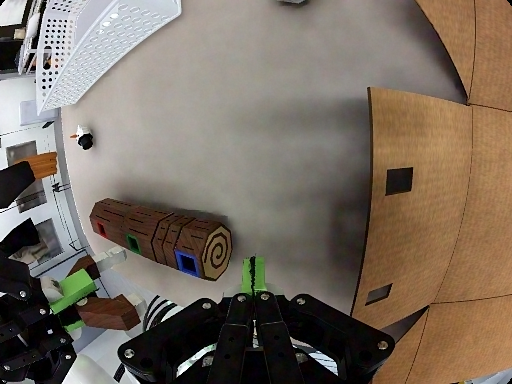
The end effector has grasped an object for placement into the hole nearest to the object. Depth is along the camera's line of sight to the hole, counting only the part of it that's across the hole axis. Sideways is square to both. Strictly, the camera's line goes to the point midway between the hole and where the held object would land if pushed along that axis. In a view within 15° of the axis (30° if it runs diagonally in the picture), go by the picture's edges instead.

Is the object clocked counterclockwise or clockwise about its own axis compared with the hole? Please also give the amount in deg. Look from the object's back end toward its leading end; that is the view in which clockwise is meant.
Hard to tell from this view: probably between 9° clockwise and 29° counterclockwise. A closer look or another angle would help.
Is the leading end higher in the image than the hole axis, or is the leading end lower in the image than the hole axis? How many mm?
Lower, 1.8 mm
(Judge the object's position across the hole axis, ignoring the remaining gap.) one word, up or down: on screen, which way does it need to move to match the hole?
up
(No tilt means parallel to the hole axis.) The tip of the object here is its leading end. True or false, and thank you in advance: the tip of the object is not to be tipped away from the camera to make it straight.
False
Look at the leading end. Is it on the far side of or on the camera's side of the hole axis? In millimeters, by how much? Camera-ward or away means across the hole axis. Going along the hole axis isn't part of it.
Can't tell exactly from this view: probably between 2.0 mm to the camera's side and 8.0 mm to the far side. A closer look or another angle would help.
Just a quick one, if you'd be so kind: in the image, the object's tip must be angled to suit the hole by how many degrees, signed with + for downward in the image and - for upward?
-6°
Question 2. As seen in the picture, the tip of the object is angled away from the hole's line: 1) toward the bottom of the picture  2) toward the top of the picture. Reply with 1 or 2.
1
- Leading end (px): [124, 251]
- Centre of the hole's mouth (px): [133, 244]
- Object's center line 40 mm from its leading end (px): [89, 267]
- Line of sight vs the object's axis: 73°
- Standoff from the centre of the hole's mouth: 10.4 mm
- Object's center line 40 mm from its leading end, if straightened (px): [92, 271]
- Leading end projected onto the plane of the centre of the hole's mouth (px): [132, 247]
